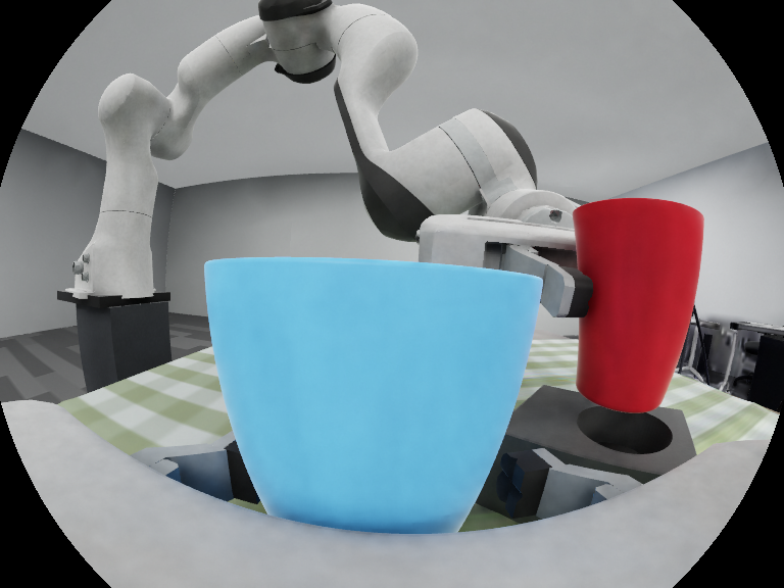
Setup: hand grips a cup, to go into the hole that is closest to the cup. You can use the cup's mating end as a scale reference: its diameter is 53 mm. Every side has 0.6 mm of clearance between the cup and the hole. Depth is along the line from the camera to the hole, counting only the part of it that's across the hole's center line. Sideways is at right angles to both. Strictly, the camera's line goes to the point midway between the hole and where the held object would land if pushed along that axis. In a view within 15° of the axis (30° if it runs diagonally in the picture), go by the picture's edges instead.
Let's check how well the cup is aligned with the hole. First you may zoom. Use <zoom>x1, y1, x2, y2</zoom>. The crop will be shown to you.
<zoom>374, 140, 784, 550</zoom>
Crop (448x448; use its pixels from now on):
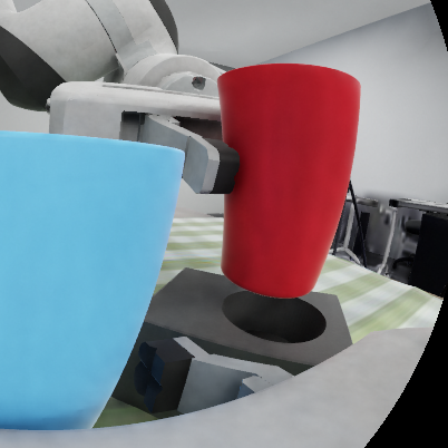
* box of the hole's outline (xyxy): [221, 290, 326, 343]
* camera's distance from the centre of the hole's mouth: 15.8 cm

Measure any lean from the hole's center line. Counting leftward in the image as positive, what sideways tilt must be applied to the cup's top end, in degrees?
2.1°

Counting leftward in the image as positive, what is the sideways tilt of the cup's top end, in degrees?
-2.1°
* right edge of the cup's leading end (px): (313, 286)
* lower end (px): (267, 276)
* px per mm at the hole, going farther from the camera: 0.9

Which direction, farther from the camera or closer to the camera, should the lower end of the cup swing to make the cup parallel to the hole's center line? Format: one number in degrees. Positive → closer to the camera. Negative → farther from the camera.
+2.3

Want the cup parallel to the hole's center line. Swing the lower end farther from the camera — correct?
no
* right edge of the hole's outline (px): (326, 323)
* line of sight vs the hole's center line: 66.9 degrees
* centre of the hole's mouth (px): (274, 312)
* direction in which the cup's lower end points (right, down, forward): [-0.04, 0.99, 0.10]
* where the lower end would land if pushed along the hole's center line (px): (258, 310)
